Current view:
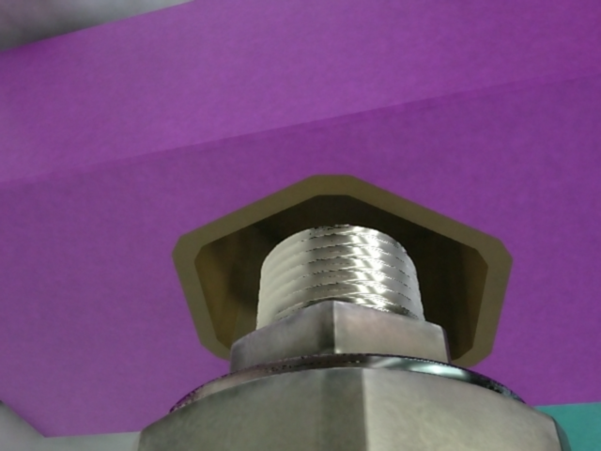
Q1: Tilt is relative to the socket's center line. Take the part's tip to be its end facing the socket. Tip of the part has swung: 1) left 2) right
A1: 1
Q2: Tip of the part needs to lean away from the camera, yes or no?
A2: Yes
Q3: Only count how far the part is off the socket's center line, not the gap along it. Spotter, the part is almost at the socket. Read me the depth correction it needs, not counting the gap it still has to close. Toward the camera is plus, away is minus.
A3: -15.9 mm
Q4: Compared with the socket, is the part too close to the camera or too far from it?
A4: Too close
